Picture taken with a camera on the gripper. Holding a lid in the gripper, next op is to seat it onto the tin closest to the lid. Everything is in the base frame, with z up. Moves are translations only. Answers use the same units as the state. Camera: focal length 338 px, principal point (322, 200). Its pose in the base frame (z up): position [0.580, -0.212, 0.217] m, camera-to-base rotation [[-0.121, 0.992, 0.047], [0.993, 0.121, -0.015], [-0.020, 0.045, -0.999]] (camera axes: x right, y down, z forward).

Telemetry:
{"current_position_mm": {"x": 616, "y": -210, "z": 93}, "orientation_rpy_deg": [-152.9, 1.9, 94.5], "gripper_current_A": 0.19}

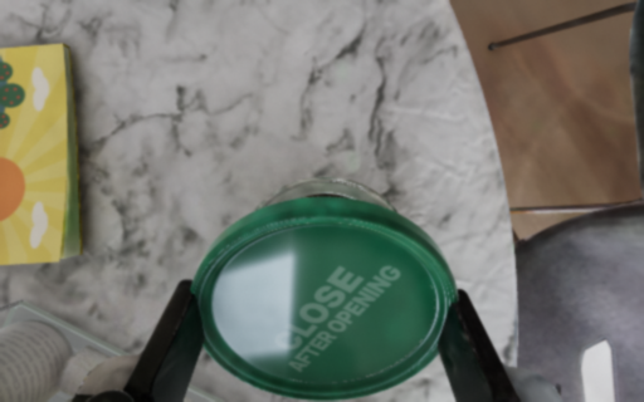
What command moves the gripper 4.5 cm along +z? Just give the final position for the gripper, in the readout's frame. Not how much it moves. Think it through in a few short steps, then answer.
Now at {"x": 616, "y": -210, "z": 93}
Move by {"x": 0, "y": 0, "z": 45}
x: 616 + 0 = 616
y: -210 + 0 = -210
z: 93 + 45 = 138
So: {"x": 616, "y": -210, "z": 138}

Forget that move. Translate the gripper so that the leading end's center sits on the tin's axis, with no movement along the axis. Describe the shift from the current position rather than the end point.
{"x": -4, "y": 0, "z": 0}

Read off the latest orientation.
[-152.9, 1.9, 94.5]
